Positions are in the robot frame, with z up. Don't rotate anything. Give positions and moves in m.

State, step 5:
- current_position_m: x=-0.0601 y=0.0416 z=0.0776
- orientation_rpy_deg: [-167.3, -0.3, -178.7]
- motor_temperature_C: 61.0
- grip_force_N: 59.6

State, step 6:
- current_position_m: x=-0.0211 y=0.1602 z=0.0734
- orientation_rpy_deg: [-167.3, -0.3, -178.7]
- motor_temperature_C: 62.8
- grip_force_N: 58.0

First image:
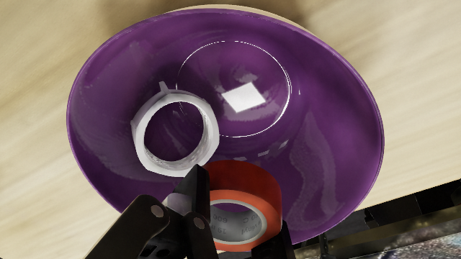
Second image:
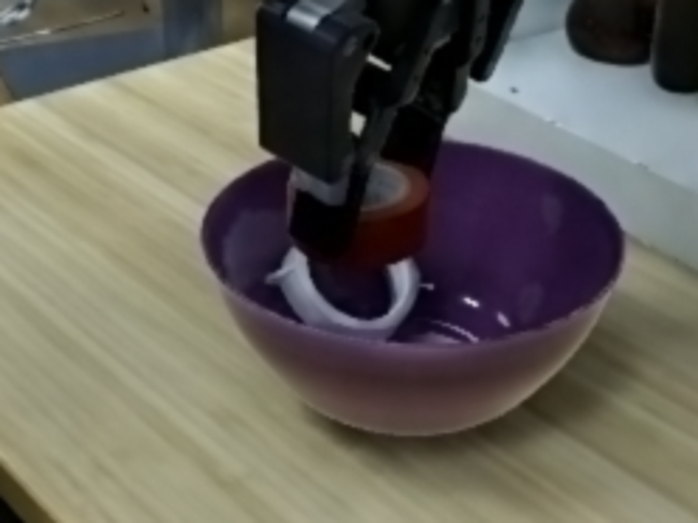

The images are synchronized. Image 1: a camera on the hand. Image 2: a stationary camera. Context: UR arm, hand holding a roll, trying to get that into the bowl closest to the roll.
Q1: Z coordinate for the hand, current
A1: 0.0734

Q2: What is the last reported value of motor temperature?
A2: 62.8 C

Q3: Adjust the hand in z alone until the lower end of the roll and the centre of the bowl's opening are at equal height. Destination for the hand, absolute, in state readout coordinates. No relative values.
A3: x=-0.0211 y=0.1602 z=0.0717
